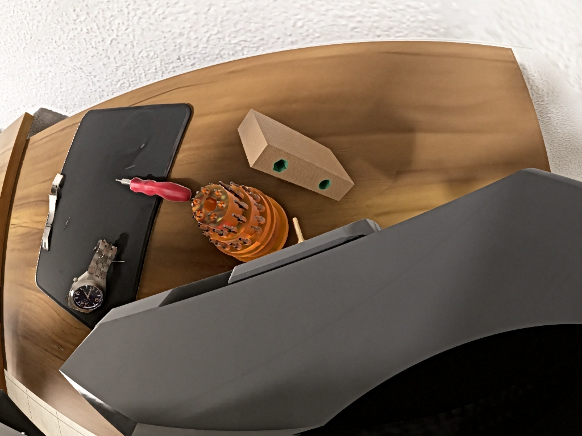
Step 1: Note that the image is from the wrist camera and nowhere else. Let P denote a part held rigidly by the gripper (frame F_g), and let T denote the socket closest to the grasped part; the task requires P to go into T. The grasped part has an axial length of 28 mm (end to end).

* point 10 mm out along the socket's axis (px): (286, 178)

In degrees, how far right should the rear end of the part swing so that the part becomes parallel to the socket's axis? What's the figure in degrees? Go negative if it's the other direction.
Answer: 7
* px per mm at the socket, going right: 2.1

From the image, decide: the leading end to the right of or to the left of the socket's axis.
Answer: left
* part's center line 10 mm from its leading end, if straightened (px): (302, 236)
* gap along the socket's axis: 33.1 mm
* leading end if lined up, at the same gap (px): (303, 214)
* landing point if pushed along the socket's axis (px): (272, 168)
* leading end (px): (294, 217)
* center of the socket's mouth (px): (280, 165)

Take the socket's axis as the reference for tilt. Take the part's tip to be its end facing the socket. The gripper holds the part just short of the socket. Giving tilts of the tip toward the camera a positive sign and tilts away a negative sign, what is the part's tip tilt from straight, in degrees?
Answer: +20°
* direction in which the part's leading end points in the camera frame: [-0.28, -0.91, 0.31]
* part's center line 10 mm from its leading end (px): (301, 240)
